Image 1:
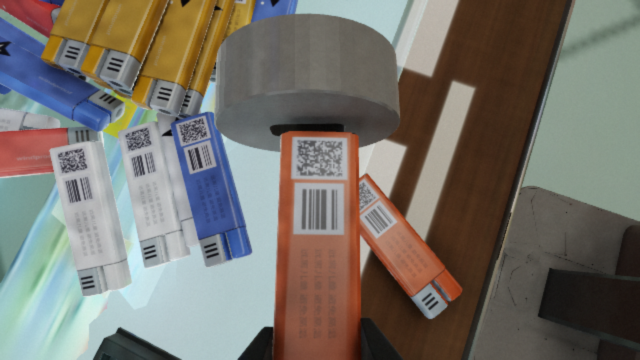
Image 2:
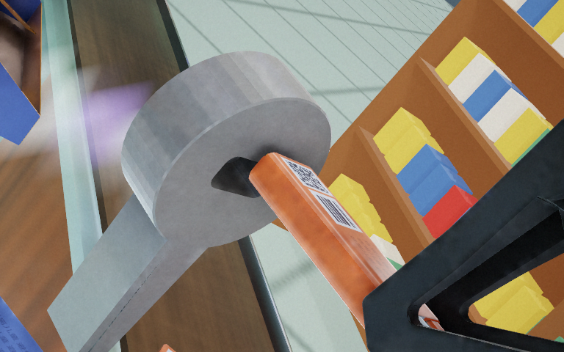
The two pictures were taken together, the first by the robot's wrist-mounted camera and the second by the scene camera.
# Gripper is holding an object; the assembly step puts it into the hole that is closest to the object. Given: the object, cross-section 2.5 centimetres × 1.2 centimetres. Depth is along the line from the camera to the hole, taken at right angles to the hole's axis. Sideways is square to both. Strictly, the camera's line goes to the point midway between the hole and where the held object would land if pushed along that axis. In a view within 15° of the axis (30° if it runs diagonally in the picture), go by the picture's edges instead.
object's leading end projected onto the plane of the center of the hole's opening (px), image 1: [319, 121]
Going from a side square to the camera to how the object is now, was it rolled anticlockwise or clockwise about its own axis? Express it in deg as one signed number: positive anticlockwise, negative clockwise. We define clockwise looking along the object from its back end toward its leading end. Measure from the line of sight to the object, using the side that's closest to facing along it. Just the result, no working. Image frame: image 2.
+18
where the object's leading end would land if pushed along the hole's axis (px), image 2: [271, 161]
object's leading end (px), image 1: [319, 137]
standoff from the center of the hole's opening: 0.54 cm
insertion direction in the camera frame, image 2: [-0.51, -0.68, 0.53]
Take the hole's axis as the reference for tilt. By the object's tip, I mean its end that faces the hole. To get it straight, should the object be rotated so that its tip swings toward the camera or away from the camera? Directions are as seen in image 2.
Toward the camera
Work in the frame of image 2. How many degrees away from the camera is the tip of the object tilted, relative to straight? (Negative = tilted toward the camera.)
2°
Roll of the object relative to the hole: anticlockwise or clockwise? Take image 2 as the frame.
clockwise
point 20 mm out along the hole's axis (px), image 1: [308, 186]
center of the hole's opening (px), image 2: [246, 178]
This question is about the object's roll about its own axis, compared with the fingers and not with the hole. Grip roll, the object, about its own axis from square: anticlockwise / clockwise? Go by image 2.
clockwise
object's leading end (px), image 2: [279, 172]
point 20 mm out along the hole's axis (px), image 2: [278, 223]
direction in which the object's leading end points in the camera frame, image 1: [0.01, -0.97, 0.23]
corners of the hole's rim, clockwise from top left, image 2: [232, 154], [284, 170], [258, 199], [206, 185]
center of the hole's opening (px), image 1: [307, 130]
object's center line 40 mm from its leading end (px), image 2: [352, 262]
